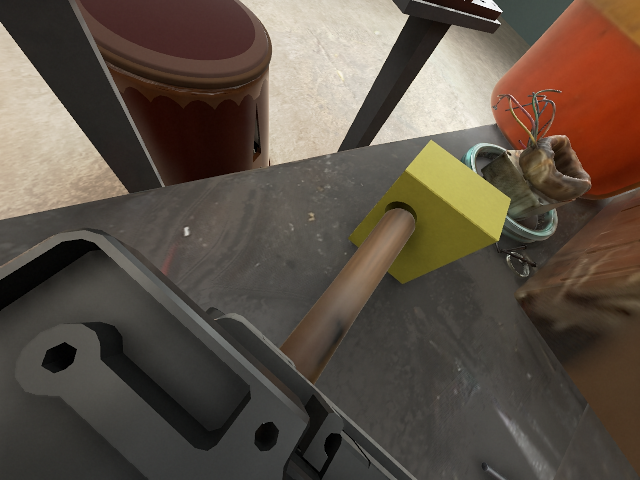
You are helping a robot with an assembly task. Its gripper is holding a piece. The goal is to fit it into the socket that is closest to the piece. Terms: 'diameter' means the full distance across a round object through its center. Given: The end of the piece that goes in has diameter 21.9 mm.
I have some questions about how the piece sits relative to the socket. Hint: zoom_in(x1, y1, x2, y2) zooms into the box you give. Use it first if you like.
zoom_in(330, 180, 460, 310)
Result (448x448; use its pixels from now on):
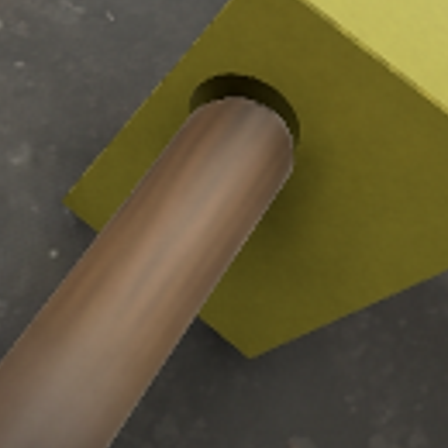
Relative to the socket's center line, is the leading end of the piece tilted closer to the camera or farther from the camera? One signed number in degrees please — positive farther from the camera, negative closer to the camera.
-4
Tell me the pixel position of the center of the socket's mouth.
[241, 122]
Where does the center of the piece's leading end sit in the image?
[249, 131]
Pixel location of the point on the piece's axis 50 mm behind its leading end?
[117, 312]
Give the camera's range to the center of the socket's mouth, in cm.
16.2 cm
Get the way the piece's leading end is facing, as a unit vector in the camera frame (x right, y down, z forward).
[0.61, -0.66, 0.44]
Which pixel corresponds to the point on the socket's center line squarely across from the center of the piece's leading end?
[239, 125]
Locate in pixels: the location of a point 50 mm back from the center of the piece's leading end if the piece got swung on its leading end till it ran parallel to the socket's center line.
[126, 306]
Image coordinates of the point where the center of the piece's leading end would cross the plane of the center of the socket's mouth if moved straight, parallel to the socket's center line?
[251, 127]
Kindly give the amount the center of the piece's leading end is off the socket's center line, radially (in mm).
2.2 mm
